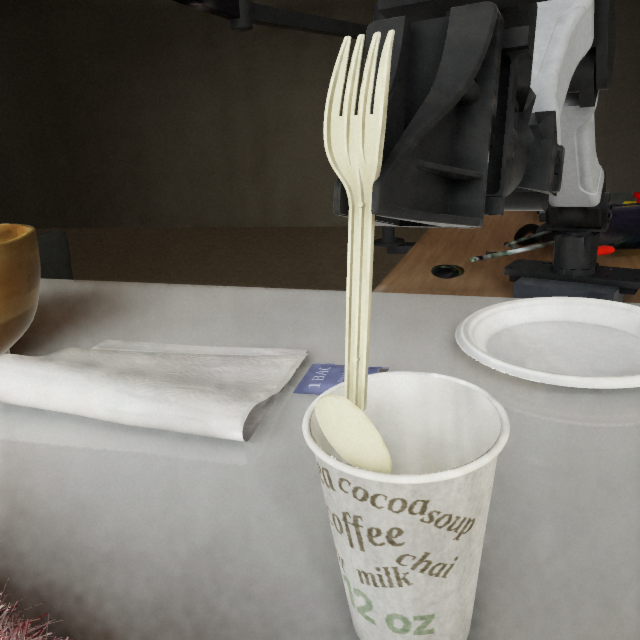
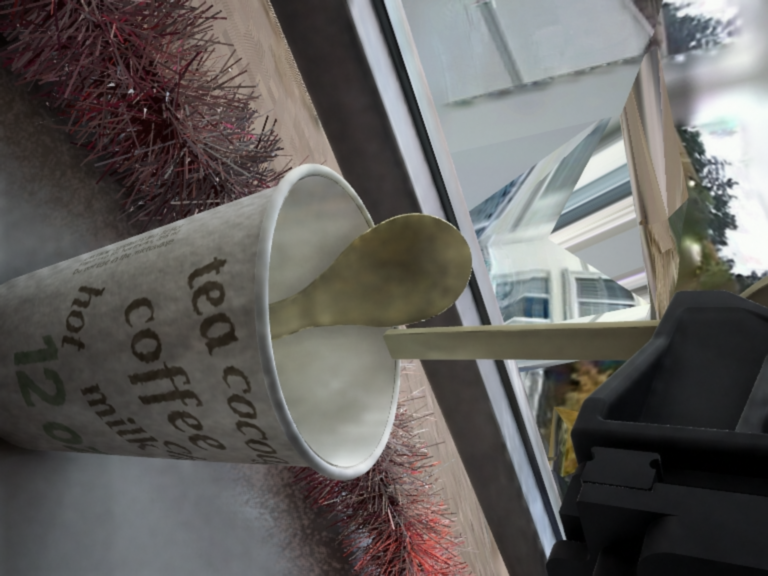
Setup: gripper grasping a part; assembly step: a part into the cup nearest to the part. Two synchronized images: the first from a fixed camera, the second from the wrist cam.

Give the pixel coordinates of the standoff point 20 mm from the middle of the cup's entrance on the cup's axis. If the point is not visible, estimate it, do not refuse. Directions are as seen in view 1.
[403, 373]

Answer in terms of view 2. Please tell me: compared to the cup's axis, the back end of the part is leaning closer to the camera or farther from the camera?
closer

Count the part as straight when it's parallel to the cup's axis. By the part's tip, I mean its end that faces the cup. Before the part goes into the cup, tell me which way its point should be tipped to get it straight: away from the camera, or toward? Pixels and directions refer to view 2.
Toward

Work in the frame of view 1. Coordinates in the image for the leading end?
[354, 409]

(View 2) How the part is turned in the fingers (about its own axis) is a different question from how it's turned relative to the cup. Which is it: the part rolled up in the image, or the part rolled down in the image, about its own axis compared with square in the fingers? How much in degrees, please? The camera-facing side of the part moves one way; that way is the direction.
down, 1.0 degrees

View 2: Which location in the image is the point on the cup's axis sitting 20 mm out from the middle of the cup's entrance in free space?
[408, 307]

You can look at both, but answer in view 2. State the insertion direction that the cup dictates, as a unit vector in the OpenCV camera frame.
[-0.92, 0.15, 0.36]

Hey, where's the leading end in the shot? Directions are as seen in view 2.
[389, 344]

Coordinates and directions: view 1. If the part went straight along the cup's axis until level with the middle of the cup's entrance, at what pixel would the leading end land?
[355, 420]

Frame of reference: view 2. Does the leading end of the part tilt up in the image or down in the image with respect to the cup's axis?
up

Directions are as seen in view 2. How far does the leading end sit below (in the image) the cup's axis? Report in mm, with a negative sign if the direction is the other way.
+9.8

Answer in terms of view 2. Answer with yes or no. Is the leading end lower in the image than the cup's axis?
yes

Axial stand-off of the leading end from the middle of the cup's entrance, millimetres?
5.5 mm

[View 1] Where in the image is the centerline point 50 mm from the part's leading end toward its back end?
[358, 294]

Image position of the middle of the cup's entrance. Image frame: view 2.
[342, 317]

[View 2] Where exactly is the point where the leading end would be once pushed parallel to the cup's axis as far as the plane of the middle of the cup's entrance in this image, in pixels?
[372, 346]

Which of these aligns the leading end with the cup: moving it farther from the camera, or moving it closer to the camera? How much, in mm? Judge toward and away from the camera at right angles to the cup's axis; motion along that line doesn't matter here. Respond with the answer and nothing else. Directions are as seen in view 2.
closer, 19.2 mm

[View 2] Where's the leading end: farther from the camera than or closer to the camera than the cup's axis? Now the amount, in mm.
farther, 19.2 mm

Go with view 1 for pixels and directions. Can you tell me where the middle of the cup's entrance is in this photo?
[404, 415]

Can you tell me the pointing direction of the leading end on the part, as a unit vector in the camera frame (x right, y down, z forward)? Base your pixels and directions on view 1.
[-0.02, 0.98, 0.20]

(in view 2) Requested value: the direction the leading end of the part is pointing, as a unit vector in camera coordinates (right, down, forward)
[-0.86, 0.06, 0.51]
